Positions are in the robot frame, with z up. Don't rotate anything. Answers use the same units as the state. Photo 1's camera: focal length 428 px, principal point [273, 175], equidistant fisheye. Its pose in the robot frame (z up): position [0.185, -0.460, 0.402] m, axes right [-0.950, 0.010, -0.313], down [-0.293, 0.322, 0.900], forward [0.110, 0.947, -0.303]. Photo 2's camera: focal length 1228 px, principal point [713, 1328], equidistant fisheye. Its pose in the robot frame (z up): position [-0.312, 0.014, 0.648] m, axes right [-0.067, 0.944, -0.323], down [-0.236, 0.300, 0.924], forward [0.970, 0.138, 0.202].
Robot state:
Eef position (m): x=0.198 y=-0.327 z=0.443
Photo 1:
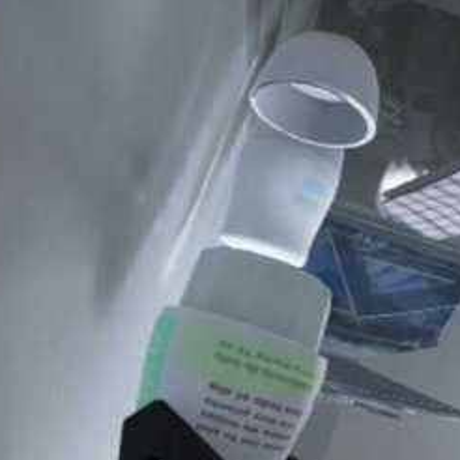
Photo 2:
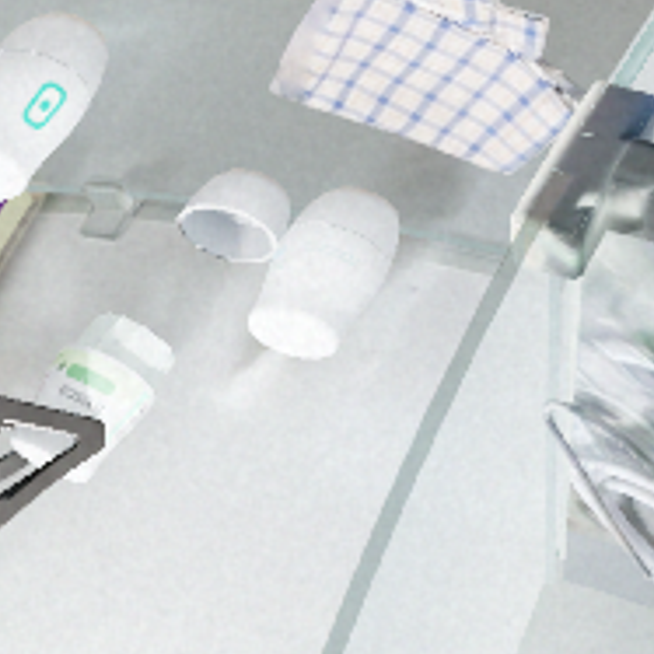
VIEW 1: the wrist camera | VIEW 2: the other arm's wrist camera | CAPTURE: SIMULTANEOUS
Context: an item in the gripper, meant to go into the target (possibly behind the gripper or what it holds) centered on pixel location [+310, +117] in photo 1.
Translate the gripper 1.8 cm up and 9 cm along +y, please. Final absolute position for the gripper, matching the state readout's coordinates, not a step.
x=0.198 y=-0.237 z=0.461
